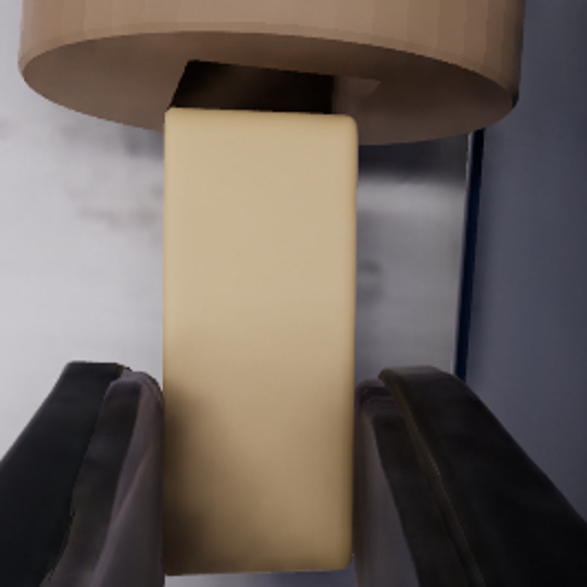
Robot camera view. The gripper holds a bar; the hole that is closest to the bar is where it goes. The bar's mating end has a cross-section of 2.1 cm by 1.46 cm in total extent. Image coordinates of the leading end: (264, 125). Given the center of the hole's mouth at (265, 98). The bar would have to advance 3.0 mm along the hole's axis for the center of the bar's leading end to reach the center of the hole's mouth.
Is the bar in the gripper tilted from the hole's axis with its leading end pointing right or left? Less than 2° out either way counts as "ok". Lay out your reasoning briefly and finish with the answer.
Leading end at (264, 125)
30 mm back along its center line: (262, 488)
If it were straight, that would be at (238, 489)
The difference has a component of 24.5 px right
At about 12.13 px/mm, that's 24.5 / 12.13 = 2.0 mm
Its back end leans asin(2.0 / 30) = 4° that way, so its leading end points left
Answer: Left

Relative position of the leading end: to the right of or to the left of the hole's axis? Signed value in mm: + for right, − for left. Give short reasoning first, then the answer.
Leading end at (264, 125), hole at (265, 98)
Gap along the axis ≈ 3.0 mm
Pushed straight in, it lands at (266, 88)
Its miss has a component of 0.5 px right
Scale that way ≈ 11.95 px/mm
Offset = 0.5 / 11.95 = 0.0 mm
Answer: 0.0

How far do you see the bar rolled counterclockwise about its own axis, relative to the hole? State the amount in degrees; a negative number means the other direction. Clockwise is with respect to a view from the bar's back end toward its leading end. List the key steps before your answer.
Across its leading end, its midline runs from (176, 125) to (352, 124)
Matched to the hole, that would run from (176, 123) to (350, 126)
So it's rolled about 10° counterclockwise
Answer: 10

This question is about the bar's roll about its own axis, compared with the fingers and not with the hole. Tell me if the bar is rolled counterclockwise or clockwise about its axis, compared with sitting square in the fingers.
Counterclockwise

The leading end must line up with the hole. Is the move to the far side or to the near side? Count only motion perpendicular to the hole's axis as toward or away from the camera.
Far side

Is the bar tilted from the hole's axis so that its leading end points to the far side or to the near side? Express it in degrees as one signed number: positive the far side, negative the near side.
-2

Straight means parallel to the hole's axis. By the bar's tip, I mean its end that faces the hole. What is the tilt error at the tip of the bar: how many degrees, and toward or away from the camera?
2° toward the camera
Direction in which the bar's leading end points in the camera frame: [0.00, -1.00, -0.03]
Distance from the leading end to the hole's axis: 3.9 mm
